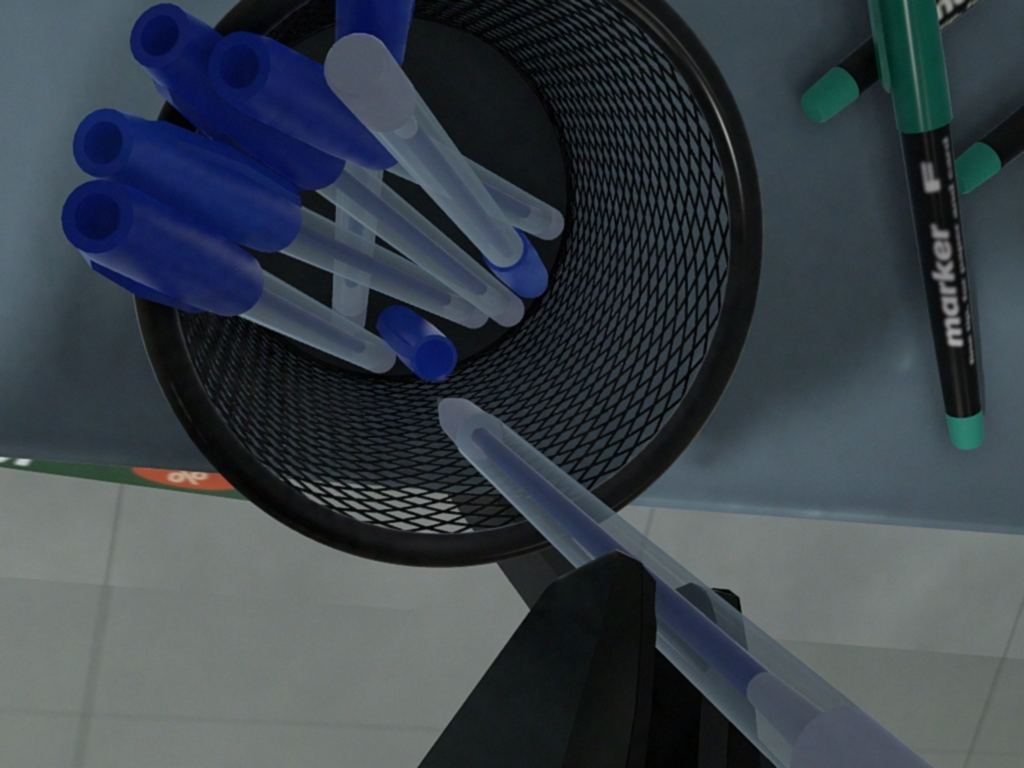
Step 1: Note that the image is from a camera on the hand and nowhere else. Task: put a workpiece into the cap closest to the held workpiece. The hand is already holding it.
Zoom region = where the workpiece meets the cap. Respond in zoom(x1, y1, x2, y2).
zoom(310, 300, 490, 480)
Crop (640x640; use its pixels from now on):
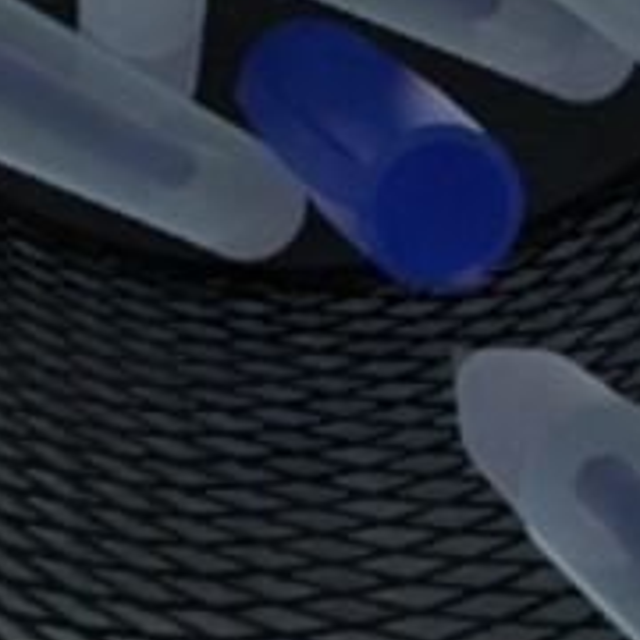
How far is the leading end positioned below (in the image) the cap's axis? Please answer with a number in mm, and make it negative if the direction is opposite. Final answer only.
1.1
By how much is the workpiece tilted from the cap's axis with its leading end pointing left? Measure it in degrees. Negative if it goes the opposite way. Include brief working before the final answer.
Leading end at [456, 353]
20 mm back along its center line: [573, 457]
If it were straight, that would be at [562, 469]
The difference has a component of 11.4 px right
At about 22.54 px/mm, that's 11.4 / 22.54 = 0.5 mm
Its back end leans asin(0.5 / 20) = 1° that way, so its leading end points left
Final answer: 1
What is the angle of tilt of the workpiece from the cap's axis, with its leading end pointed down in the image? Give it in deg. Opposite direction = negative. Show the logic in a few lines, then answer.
Leading end at [456, 353]
20 mm back along its center line: [573, 457]
If it were straight, that would be at [562, 469]
The difference has a component of 10.1 px up in the image
At about 22.25 px/mm, that's 10.1 / 22.25 = 0.5 mm
Its back end leans asin(0.5 / 20) = 1° that way, so its leading end points down in the image
Final answer: 1
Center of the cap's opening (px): [441, 207]
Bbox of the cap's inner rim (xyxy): [372, 139, 508, 274]
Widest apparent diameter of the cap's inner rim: 138 px
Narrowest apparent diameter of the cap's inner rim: 131 px
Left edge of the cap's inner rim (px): [372, 212]
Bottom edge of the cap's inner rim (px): [442, 275]
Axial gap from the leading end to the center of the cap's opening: 26.3 mm
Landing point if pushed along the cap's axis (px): [345, 233]
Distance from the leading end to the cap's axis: 5.4 mm
